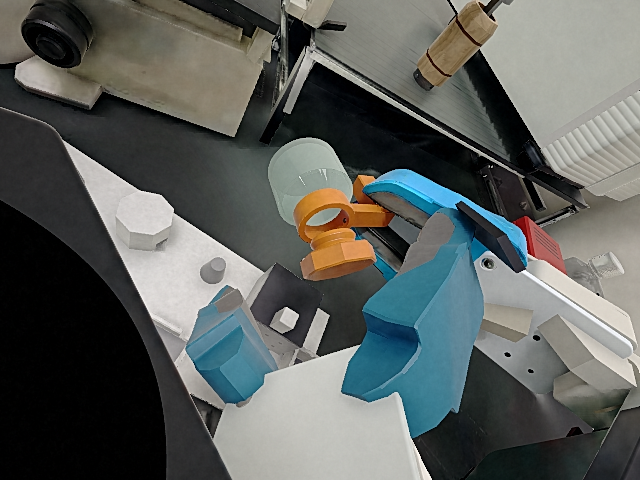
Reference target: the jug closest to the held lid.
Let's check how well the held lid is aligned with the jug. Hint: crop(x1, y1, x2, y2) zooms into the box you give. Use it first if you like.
crop(290, 180, 410, 300)
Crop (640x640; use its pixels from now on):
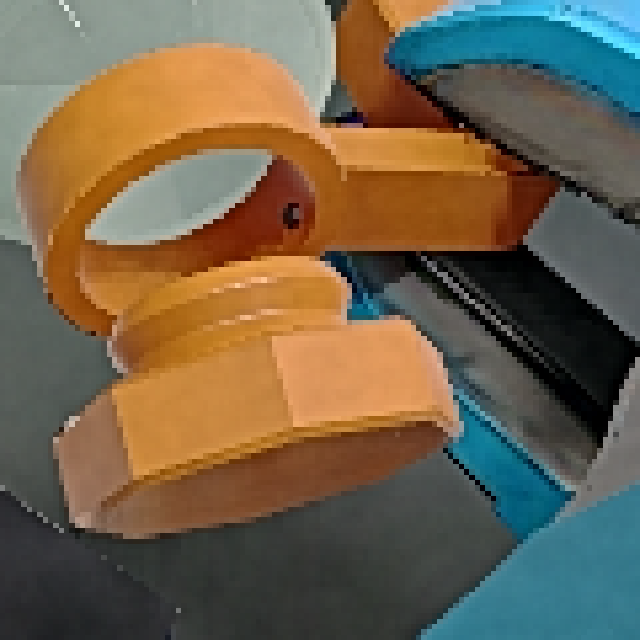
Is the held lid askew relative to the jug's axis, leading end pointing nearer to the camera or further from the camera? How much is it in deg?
Nearer, 18°
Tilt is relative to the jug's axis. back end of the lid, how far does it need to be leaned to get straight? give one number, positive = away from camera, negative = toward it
-18°
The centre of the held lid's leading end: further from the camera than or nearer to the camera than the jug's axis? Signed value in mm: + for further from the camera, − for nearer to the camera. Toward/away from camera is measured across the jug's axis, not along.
+0.1
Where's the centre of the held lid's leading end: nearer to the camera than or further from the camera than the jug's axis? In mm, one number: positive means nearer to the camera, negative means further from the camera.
-0.1
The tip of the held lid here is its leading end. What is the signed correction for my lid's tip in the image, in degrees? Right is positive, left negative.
-8°
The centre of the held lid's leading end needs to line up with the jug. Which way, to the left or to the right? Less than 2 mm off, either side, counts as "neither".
neither
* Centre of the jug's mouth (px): (198, 240)
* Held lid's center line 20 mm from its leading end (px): (265, 459)
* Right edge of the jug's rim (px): (314, 189)
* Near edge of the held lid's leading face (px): (202, 269)
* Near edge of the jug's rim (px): (165, 164)
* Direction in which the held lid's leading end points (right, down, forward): [-0.24, -0.93, 0.28]
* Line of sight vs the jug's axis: 52°
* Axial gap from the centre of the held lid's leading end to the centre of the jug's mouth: 10.1 mm
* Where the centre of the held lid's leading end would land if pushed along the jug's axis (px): (197, 241)
